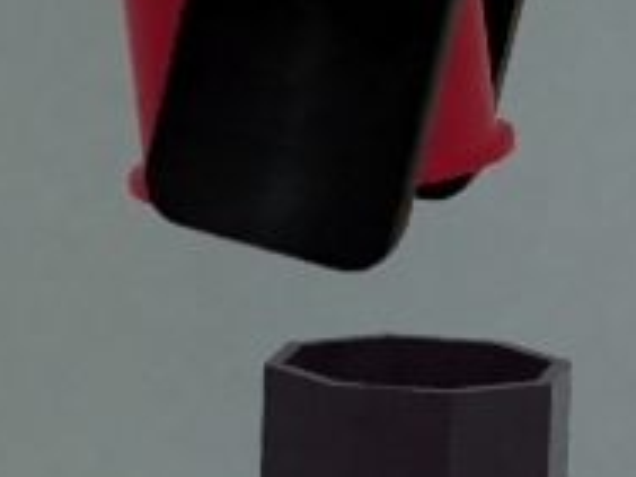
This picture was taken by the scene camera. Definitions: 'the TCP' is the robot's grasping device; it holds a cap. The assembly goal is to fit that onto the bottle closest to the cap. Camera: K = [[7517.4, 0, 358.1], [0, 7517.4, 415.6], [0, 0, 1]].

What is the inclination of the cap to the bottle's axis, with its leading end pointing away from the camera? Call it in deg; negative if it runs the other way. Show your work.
Leading end at [323, 171]
10 mm back along its center line: [309, 54]
If it were straight, that would be at [327, 54]
The difference has a component of 0.4 px further from the camera
At about 1.91 px/mm, that's 0.4 / 1.91 = 0.2 mm
Its back end leans asin(0.2 / 10) = 1° that way, so its leading end points nearer to the camera
Final answer: -1
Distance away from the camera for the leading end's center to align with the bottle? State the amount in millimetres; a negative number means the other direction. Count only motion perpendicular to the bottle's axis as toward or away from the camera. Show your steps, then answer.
Leading end at [323, 171], bottle at [419, 360]
Gap along the axis ≈ 13.7 mm
Pushed straight on, it lands at [317, 331]
Its miss has a component of 25.6 px further from the camera
Scale that way ≈ 2.36 px/mm
Offset = 25.6 / 2.36 = 10.8 mm
Final answer: -10.8
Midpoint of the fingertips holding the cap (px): [311, 208]
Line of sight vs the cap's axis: 81°
